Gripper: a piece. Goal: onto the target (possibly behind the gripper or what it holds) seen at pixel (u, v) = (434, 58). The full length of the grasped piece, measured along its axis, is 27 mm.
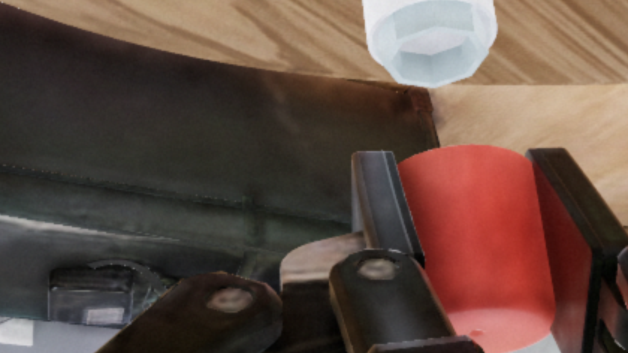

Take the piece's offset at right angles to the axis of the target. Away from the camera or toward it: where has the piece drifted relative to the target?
Away from it
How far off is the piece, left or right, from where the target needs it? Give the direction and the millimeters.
0.6 mm right
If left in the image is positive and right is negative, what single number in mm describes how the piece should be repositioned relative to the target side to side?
+0.6 mm
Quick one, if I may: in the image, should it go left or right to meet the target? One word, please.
left
